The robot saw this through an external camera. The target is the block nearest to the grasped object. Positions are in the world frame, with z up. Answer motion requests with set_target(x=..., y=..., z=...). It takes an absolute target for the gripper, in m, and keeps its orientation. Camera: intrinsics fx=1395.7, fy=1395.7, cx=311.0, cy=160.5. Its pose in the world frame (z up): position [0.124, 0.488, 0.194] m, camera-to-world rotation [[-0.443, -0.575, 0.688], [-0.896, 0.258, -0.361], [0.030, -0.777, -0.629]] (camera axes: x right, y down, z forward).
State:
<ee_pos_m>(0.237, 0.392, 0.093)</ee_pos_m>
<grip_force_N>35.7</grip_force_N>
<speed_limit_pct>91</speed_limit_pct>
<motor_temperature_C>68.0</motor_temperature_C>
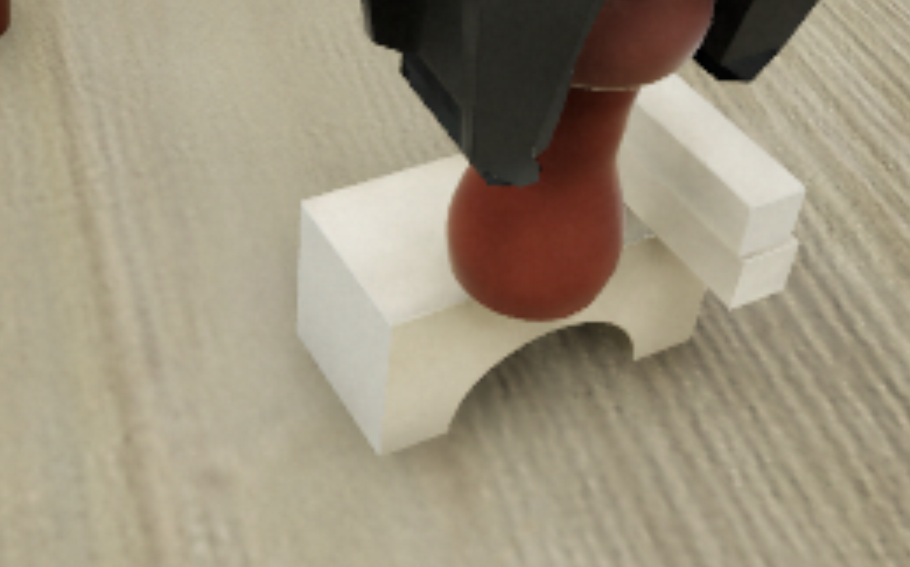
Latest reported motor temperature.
68.0 C

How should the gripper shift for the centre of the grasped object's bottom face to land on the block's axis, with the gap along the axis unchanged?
set_target(x=0.253, y=0.390, z=0.093)
